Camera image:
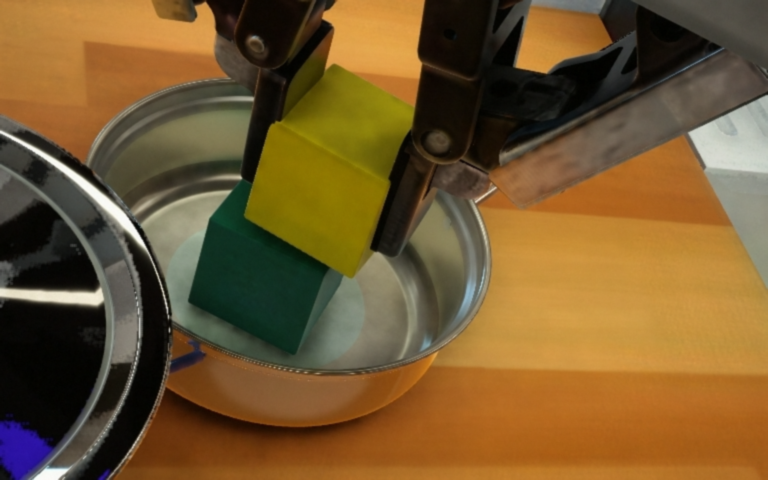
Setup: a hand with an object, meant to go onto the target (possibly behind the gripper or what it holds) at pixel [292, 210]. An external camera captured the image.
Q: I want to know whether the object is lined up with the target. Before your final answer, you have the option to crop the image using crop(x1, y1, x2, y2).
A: crop(50, 20, 460, 430)
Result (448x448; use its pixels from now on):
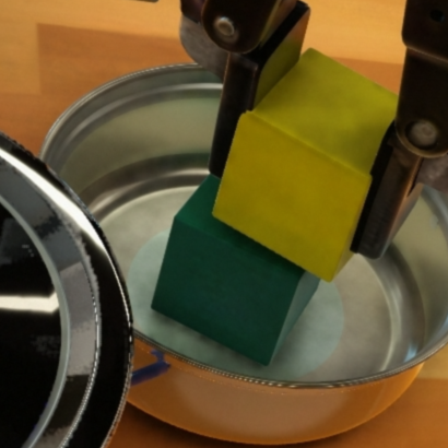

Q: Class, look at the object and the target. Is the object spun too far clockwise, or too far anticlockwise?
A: clockwise

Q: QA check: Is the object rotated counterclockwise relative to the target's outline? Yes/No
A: No

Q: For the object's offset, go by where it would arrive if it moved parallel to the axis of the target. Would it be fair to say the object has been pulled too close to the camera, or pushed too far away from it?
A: pulled

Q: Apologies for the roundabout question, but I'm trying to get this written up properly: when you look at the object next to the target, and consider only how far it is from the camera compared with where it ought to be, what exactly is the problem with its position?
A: It's too close to the camera

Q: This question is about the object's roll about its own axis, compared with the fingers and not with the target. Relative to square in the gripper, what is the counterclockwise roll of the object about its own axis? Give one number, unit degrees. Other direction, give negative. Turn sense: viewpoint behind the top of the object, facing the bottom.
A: -3
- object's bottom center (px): [302, 214]
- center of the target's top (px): [265, 208]
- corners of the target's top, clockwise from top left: [232, 143], [351, 201], [300, 279], [172, 216]
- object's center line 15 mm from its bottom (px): [320, 163]
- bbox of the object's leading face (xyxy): [210, 150, 388, 285]
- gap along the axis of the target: 3.6 mm
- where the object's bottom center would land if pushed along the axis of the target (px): [297, 226]
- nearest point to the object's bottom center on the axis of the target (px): [268, 196]
